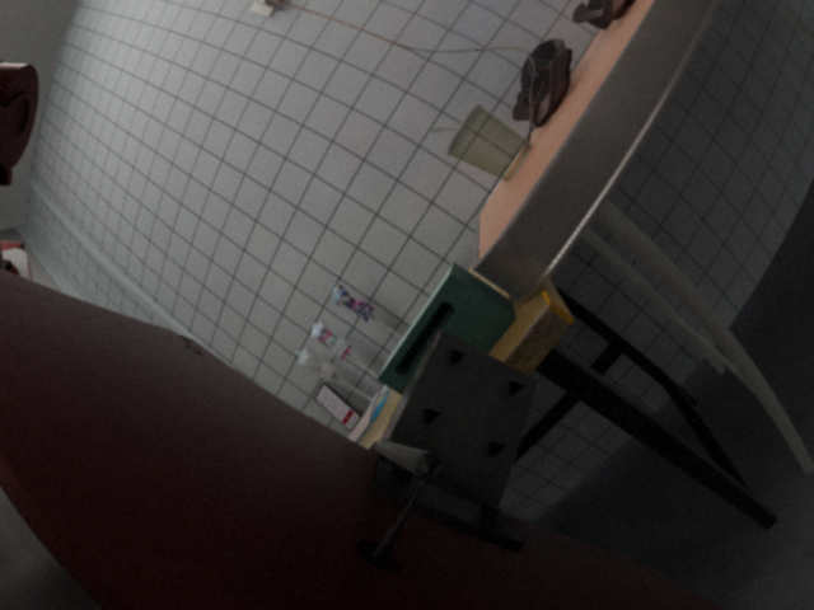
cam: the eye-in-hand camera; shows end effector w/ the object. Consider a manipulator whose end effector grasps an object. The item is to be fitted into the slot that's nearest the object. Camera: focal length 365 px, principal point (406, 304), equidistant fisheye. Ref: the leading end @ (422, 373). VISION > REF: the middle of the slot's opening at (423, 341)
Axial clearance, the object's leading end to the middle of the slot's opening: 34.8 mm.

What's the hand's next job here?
Swing the object's tail end 11° farther from the camera, pivoting on its leading end. Twist it 6° clockwise, as seen from its tail end. Move the object 7.8 mm left and 9.5 mm closer to the camera. Then slide it straight in.
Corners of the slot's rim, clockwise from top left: (443, 300), (456, 308), (405, 377), (394, 370)
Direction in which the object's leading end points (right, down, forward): [0.15, -0.14, 0.98]
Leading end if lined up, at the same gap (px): (416, 359)
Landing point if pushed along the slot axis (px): (429, 353)
